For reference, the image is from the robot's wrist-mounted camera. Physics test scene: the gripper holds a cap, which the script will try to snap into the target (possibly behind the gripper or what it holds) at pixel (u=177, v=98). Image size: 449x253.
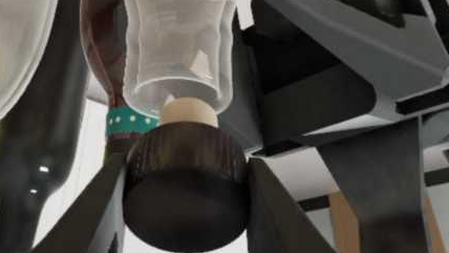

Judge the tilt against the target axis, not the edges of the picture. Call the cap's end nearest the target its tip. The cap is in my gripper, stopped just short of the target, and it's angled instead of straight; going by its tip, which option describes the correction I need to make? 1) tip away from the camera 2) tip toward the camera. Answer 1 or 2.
2
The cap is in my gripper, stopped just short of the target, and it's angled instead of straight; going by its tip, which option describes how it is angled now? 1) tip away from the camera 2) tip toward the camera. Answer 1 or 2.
1
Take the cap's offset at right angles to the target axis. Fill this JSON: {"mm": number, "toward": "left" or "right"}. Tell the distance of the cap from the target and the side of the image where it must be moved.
{"mm": 3.0, "toward": "left"}
